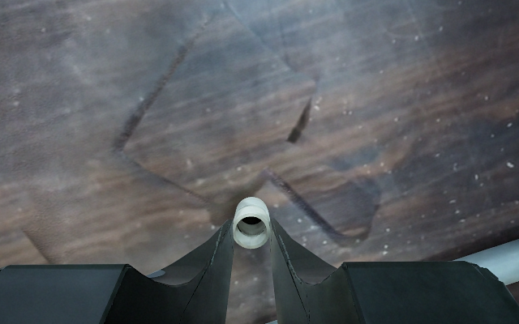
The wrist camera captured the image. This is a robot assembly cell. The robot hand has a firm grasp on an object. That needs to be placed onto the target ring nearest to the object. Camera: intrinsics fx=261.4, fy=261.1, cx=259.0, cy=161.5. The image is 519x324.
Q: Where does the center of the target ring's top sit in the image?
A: (251, 221)

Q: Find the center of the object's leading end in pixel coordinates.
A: (251, 223)

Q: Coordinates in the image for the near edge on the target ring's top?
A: (252, 203)

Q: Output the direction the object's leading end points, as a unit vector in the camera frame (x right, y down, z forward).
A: [0.00, -0.19, 0.98]

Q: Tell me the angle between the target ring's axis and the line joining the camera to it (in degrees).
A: 20°

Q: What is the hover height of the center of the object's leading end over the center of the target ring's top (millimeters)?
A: 2.0 mm

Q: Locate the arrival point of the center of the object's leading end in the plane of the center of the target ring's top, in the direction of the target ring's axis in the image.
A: (251, 221)

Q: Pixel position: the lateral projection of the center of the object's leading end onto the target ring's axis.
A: (251, 222)

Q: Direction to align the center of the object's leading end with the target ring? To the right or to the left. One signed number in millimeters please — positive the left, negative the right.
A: -0.2
